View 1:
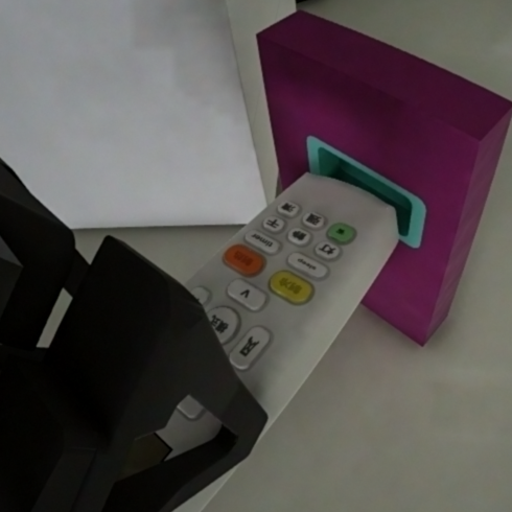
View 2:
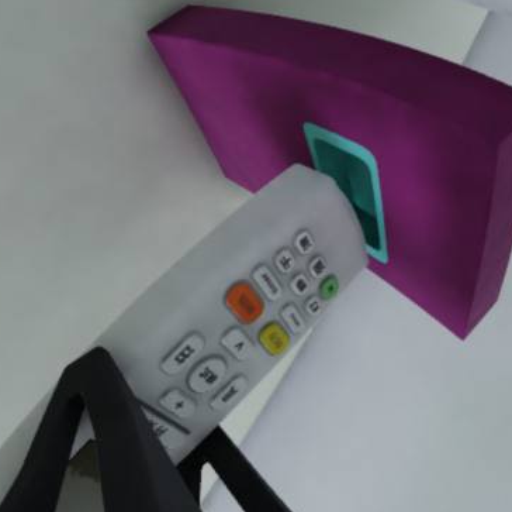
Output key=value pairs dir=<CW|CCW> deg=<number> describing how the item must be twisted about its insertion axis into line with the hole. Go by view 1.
dir=CW deg=9

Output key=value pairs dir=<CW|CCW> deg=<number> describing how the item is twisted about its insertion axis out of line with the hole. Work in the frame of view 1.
dir=CCW deg=9

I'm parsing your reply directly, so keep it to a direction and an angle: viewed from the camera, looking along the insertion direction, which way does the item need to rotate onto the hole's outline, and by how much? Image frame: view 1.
clockwise 9°

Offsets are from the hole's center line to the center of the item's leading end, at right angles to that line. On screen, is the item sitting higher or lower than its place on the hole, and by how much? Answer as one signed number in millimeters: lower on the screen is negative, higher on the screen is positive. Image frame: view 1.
-1 mm

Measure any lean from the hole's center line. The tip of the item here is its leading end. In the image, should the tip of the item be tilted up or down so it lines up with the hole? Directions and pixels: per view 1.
down
